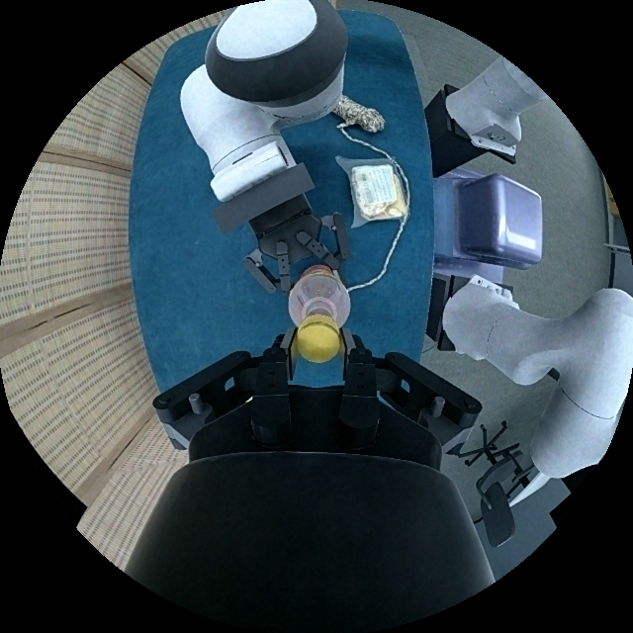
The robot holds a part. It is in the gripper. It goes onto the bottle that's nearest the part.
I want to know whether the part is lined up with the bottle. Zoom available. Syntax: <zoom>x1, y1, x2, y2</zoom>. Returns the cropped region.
<zoom>270, 270, 370, 370</zoom>
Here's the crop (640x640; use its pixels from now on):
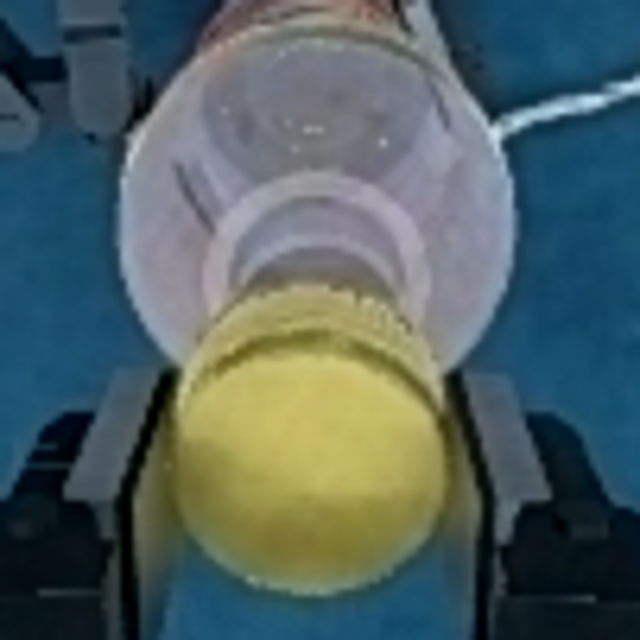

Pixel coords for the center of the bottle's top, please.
[317, 326]

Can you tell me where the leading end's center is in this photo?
[311, 402]

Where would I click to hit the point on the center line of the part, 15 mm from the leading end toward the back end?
[310, 454]

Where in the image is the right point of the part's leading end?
[441, 405]

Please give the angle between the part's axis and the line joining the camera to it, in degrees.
21 deg

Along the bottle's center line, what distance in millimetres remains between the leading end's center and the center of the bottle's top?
Hard to tell from this far: probably 5 to 24 mm. A closer look would settle it.

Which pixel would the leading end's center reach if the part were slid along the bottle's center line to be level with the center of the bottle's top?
[313, 342]

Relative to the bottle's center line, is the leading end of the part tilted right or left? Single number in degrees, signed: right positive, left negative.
0

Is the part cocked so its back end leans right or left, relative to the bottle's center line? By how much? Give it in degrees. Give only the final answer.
0 deg

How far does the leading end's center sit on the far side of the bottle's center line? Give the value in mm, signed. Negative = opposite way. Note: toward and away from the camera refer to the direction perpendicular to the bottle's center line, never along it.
+2

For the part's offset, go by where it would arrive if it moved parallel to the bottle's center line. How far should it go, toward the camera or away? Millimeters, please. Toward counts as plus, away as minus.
+2 mm

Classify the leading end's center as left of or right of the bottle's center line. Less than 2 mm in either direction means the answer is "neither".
neither

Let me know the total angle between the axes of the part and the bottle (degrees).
0 deg
